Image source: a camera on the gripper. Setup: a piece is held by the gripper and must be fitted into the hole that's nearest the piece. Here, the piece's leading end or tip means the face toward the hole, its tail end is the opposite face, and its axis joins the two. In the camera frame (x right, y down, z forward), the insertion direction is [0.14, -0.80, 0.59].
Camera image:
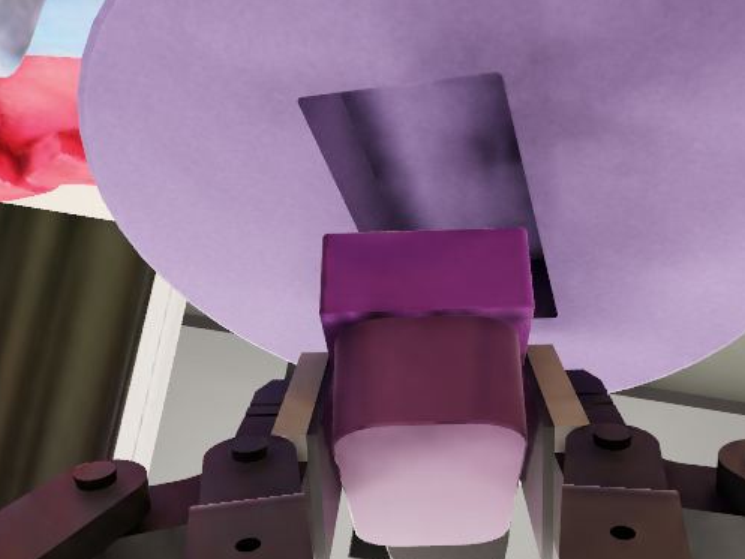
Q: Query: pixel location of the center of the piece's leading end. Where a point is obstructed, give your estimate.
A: x=425, y=328
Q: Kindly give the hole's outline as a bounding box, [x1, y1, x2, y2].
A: [295, 71, 558, 324]
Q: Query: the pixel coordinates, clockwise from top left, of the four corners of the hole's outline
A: x=295, y=97, x=501, y=71, x=558, y=317, x=400, y=324
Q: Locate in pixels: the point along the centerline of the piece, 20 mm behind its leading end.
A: x=429, y=428
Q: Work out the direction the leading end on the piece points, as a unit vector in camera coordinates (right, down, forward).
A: [-0.02, -0.86, 0.51]
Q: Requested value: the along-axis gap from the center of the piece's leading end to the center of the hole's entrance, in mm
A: 23
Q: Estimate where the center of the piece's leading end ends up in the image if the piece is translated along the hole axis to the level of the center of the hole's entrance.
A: x=441, y=232
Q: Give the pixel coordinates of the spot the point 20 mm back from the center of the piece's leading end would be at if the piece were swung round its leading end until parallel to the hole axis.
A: x=410, y=422
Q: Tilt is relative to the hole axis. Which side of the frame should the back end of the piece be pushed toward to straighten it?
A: Left
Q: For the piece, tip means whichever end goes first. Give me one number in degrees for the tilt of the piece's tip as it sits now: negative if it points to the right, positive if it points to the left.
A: +10°
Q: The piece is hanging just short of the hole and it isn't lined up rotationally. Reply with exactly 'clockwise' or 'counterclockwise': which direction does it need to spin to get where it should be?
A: counterclockwise
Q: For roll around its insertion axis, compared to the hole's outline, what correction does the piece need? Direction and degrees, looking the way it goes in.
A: Counterclockwise 14°
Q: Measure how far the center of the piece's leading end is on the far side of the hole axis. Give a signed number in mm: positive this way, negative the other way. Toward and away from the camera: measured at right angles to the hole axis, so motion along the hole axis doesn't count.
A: 4
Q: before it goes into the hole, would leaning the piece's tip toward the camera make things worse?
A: yes
